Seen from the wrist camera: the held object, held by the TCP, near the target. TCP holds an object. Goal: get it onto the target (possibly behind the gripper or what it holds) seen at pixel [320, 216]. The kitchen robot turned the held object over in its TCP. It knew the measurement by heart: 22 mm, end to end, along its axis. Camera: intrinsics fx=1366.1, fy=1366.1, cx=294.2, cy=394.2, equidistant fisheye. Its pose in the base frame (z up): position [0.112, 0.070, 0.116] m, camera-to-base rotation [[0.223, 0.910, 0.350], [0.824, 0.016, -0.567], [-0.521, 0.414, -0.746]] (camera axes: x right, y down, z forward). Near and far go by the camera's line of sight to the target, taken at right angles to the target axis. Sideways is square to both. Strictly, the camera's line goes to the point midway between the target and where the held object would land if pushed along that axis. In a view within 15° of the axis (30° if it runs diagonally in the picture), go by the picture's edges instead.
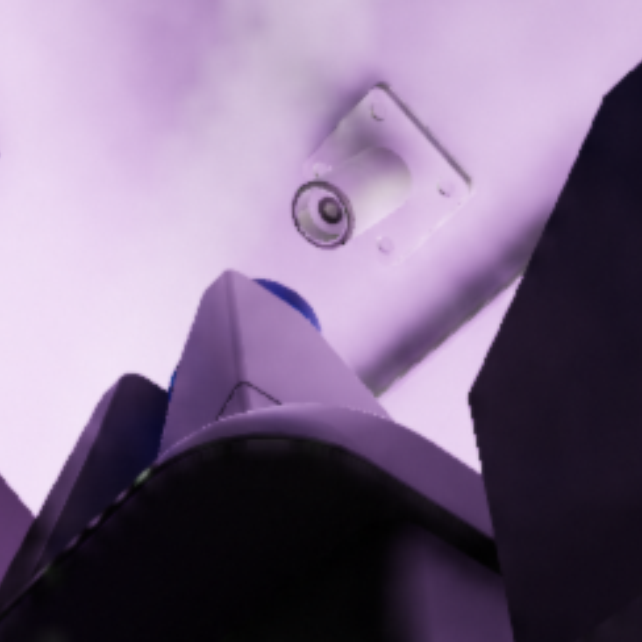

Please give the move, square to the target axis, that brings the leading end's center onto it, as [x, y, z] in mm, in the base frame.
[-9.1, 2.1, 0.0]

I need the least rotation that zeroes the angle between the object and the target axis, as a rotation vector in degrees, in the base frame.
[22, -6, 0]

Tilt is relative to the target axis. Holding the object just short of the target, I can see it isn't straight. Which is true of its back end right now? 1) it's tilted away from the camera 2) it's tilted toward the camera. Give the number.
2

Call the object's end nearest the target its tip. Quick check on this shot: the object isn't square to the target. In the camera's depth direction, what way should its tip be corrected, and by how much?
Toward the camera, 17.6°

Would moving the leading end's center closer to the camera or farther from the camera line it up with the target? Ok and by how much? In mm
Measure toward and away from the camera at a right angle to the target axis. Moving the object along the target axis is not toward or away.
5.8 mm closer

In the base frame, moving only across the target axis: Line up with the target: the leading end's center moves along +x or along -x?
-x

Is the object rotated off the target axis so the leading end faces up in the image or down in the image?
up

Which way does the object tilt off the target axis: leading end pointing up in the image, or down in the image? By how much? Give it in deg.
14.4° up
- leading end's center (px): (258, 335)
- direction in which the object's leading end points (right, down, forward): [0.15, -0.48, 0.86]
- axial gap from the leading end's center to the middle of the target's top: 14.0 mm
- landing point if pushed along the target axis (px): (322, 290)
